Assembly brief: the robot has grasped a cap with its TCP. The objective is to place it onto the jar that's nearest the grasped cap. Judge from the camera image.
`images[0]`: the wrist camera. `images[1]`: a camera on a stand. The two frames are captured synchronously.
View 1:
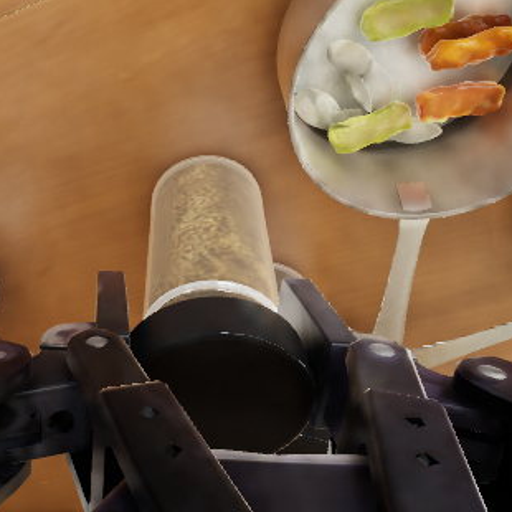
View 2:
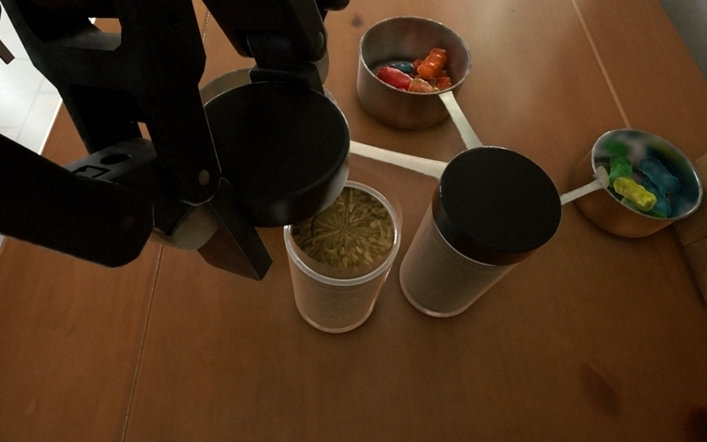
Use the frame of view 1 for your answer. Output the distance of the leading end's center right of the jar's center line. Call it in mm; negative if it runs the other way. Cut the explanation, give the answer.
-1.0
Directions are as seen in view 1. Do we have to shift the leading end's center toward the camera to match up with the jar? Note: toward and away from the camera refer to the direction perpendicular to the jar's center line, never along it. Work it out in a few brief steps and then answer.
View 1: leading end at [209, 367], jar at [212, 339]
View 2: leading end at [273, 164], jar at [343, 227]
Let g be the gap along the axis, d the offset away from view 1's camera, and s the offset to the right in view 1
s ≈ -1.0 mm
In view 1 it looks 6.7 mm out along the axis: 0.71 g + 0.7 d = 6.7
In view 2 it looks -22.6 mm across the axis (right is positive): 0.99 d + 0.14 s = -22.6
Solving: g = 31.8 mm, d = -22.7 mm
Answer: no
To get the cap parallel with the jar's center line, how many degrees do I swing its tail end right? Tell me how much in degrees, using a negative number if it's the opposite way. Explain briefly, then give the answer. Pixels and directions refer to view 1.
Leading end at [209, 367]
10 mm back along its center line: [214, 399]
If it were straight, that would be at [211, 400]
The difference has a component of 3.2 px right
At about 4.44 px/mm, that's 3.2 / 4.44 = 0.7 mm
Its tail end leans asin(0.7 / 10) = 4° that way, so its leading end points left
Answer: -4
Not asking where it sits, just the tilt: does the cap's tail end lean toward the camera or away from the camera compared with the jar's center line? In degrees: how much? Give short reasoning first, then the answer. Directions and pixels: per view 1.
If it were straight, the cap would be seen about 48° from end-on
It's seen about 46° from end-on
Its tail end leans 48 - 46 = 2° toward the camera, so its leading end points away from the camera
Answer: toward, 2 degrees
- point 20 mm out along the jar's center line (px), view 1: [214, 391]
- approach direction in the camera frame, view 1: [0.11, -0.60, 0.79]
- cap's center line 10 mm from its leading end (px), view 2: [269, 140]
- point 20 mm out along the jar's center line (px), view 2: [346, 199]
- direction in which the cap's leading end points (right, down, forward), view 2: [-0.05, 0.53, 0.84]
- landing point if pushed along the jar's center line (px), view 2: [282, 215]
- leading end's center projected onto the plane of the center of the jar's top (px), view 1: [206, 282]
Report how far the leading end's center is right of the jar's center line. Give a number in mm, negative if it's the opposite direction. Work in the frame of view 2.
-22.0
